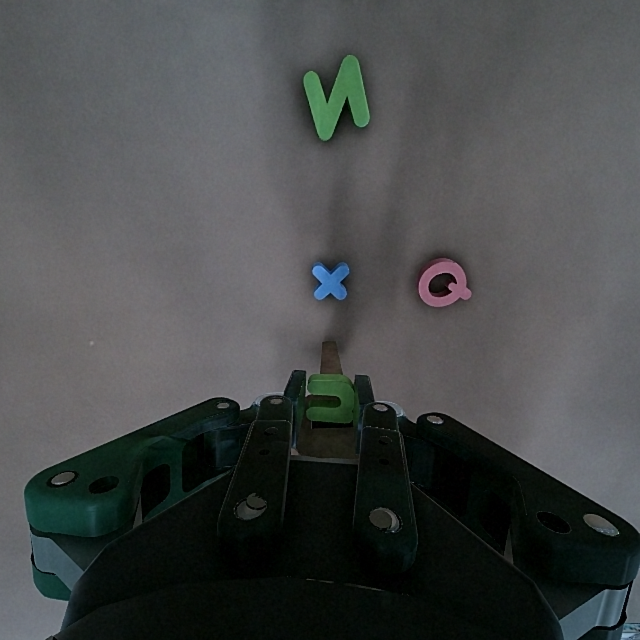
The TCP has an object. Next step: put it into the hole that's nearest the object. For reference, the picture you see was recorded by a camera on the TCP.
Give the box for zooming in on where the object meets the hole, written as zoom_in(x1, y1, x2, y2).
zoom_in(280, 350, 380, 450)
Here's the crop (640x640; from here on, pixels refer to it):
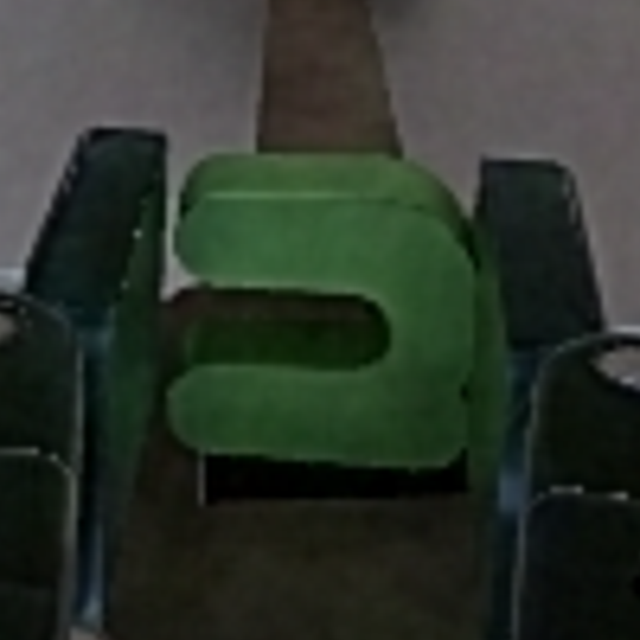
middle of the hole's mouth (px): (349, 456)
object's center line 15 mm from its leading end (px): (327, 271)
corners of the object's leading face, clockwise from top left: (198, 411), (455, 416), (461, 473), (191, 467)
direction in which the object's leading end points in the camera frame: [0.00, 0.97, 0.23]
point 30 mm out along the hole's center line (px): (345, 165)
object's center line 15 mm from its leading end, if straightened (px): (323, 297)

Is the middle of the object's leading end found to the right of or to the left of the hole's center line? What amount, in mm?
1.9 mm left

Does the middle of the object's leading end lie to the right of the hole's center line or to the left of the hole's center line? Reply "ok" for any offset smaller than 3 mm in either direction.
ok

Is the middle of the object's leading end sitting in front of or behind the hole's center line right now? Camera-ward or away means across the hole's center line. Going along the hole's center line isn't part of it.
in front

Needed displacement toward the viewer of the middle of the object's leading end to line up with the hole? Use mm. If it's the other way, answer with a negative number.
-3.2

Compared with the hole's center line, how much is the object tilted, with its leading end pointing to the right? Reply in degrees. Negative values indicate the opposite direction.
-1

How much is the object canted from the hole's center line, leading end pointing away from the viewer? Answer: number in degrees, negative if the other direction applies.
-14

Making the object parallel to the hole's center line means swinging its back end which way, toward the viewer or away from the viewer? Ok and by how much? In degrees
14° toward

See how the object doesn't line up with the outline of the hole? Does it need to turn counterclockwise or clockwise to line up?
counterclockwise
